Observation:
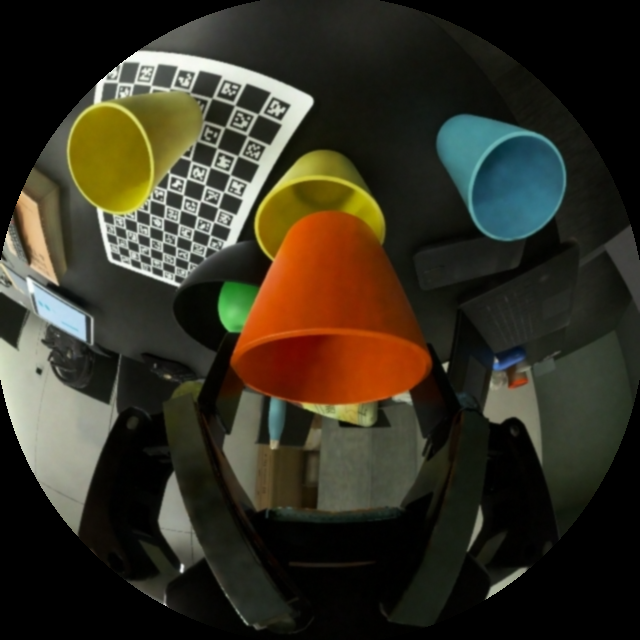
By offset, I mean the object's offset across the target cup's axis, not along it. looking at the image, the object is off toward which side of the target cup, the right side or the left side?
the right side
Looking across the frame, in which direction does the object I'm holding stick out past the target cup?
To the right.
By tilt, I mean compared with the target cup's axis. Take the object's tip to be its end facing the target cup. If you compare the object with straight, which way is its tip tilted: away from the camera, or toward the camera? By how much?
Away from the camera, 5.2 degrees
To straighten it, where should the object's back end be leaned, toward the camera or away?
It should be leaned away from the camera.
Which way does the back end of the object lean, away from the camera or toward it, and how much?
Toward the camera, 5.2 degrees.
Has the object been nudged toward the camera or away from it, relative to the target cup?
Away from it
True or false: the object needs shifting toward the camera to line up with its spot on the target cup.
True
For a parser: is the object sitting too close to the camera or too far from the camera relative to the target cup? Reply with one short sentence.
It is too far from the camera.
